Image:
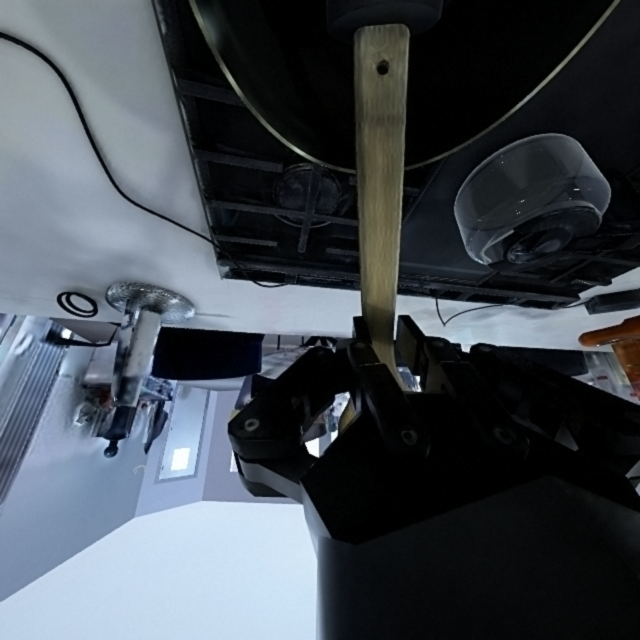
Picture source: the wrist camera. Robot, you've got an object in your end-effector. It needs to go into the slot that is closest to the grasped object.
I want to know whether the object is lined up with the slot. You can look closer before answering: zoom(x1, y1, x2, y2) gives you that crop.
zoom(260, 0, 520, 260)
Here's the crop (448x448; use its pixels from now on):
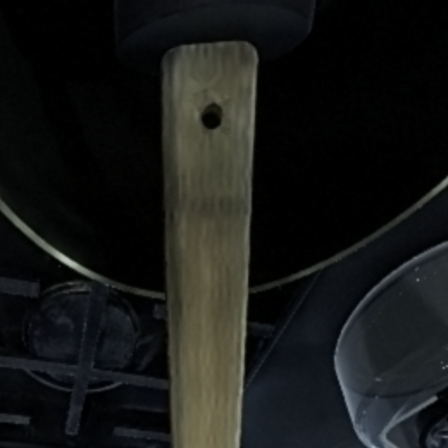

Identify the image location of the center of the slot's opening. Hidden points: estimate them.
(209, 47)

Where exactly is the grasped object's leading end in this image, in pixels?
(208, 49)

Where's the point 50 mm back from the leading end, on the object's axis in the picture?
(209, 239)

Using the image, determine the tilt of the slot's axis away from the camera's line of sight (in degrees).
76 degrees

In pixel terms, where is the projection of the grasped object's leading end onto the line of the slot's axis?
(208, 62)

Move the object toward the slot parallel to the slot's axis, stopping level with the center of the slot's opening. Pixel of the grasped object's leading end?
(209, 32)

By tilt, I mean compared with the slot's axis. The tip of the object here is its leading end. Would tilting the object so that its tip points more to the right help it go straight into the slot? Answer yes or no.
yes

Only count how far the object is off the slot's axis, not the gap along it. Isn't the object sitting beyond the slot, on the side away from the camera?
No

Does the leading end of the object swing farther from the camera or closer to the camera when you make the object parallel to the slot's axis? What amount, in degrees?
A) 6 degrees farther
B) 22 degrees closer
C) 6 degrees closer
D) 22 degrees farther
B

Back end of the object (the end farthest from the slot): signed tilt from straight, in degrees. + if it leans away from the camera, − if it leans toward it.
-22°
